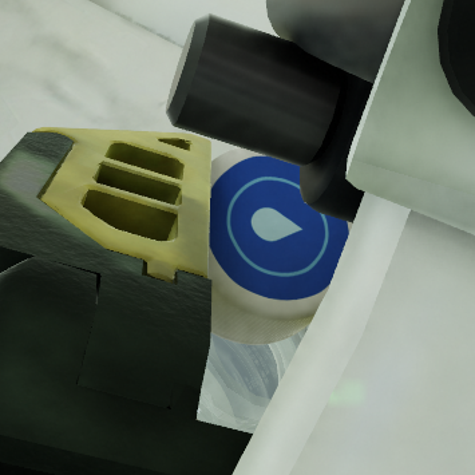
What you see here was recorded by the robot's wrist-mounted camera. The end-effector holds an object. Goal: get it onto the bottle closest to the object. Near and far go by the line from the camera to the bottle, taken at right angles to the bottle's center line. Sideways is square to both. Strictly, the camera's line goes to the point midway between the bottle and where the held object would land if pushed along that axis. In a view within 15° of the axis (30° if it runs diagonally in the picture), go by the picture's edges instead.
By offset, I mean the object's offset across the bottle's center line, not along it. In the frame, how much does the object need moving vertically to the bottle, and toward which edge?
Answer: 12.8 mm, toward the bottom edge

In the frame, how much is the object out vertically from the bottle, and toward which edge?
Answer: 12.8 mm, toward the top edge

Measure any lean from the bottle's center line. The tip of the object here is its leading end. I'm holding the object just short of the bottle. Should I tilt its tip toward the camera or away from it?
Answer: Toward the camera.

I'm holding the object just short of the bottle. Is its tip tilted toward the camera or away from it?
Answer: Away from the camera.
